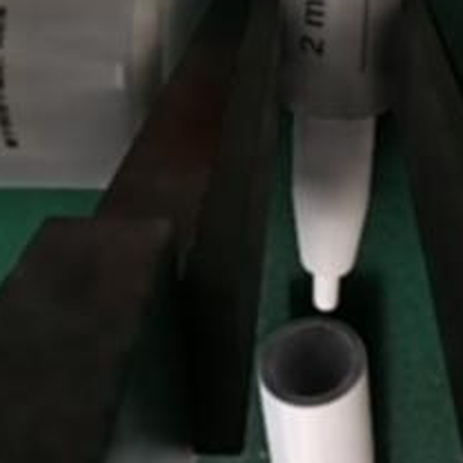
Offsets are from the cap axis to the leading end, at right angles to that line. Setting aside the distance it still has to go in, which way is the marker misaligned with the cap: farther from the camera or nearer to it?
Farther

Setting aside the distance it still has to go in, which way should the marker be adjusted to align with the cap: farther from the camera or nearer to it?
Nearer

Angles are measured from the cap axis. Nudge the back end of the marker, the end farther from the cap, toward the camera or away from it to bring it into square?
Away from it

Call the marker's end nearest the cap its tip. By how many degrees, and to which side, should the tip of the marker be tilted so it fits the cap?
7° to the right

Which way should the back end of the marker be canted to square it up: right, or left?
It should be canted left.

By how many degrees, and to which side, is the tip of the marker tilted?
7° to the left

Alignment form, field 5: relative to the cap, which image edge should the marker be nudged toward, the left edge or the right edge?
Left edge

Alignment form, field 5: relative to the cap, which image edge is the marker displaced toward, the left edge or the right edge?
Right edge

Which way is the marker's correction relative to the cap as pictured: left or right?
Left
